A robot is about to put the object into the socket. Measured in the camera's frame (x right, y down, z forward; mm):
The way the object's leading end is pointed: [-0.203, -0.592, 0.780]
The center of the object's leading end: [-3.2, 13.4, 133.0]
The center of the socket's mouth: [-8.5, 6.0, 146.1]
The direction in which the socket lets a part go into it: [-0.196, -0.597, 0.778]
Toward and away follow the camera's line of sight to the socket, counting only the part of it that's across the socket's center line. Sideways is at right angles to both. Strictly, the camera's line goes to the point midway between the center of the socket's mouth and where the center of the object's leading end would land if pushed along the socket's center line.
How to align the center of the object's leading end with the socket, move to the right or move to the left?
left

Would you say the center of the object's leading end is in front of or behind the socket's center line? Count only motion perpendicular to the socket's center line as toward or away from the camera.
in front

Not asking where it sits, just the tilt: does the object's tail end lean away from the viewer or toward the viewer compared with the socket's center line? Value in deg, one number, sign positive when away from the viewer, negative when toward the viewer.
0
